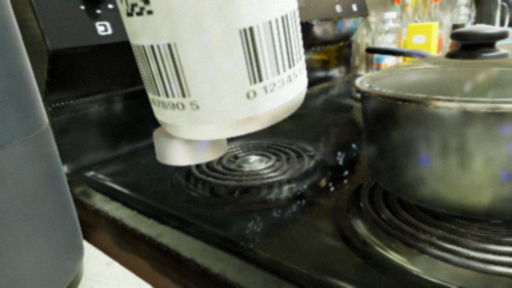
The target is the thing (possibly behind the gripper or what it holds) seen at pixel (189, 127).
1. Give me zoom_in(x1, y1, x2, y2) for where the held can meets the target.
zoom_in(60, 0, 320, 260)
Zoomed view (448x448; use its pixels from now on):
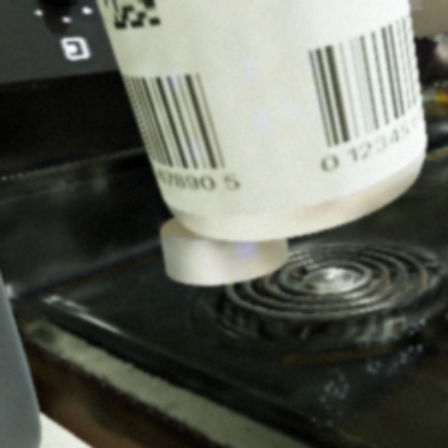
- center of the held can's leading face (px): (299, 185)
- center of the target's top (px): (222, 219)
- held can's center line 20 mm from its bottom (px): (277, 88)
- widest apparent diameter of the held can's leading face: 250 px
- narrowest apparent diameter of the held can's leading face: 89 px
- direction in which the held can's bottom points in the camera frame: [0.19, 0.88, 0.45]
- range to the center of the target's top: 13.9 cm
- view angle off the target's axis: 75 deg
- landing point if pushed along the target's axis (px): (302, 215)
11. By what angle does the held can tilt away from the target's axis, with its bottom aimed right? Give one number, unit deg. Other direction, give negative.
7
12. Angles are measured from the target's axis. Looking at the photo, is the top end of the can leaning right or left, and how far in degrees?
Left, 7°
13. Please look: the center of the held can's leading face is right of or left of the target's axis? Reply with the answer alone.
right
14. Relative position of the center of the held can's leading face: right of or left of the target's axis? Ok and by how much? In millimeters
17 mm right
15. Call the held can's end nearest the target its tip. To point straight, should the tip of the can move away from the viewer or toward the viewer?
toward
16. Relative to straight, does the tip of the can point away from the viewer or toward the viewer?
away
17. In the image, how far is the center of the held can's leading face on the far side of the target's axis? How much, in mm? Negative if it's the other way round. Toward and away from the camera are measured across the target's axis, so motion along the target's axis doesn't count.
-4
